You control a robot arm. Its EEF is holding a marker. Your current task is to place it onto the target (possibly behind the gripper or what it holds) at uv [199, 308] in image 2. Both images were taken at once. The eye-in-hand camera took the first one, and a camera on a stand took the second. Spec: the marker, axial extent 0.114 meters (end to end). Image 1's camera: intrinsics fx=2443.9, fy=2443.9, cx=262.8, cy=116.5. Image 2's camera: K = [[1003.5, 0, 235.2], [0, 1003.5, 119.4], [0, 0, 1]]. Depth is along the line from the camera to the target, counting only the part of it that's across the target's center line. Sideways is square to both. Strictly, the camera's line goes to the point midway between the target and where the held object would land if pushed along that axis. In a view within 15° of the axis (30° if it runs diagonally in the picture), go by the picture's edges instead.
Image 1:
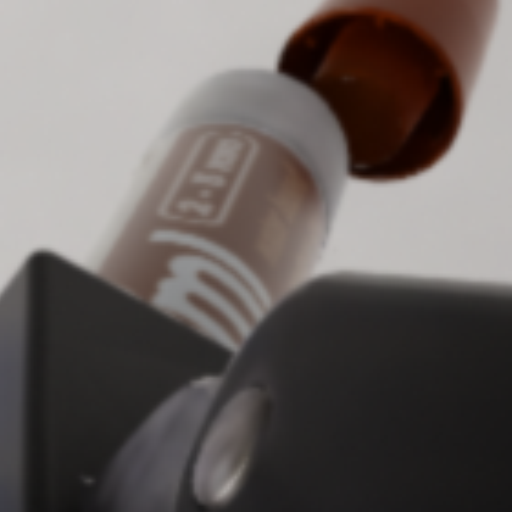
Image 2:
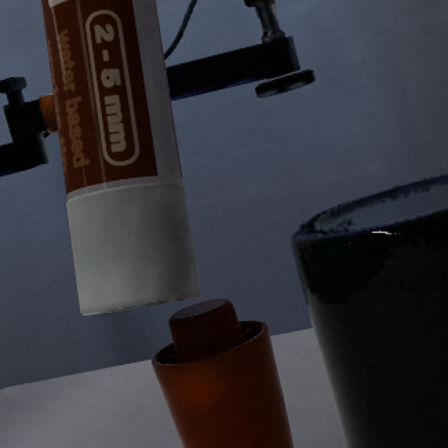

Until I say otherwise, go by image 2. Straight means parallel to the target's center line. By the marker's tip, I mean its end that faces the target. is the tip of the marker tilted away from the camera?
no
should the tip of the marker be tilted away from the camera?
yes
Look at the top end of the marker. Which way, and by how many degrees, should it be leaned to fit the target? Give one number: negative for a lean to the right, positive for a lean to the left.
+8.3°
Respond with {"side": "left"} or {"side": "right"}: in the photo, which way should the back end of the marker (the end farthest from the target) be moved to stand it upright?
{"side": "left"}
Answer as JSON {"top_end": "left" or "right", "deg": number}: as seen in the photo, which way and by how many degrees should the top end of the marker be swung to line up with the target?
{"top_end": "left", "deg": 8.3}
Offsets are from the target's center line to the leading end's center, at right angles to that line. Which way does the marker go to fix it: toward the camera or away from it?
Away from the camera, 4.0 mm.
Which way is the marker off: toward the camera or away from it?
Toward the camera, 4.0 mm.
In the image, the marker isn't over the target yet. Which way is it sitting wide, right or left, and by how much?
Left, 7.9 mm
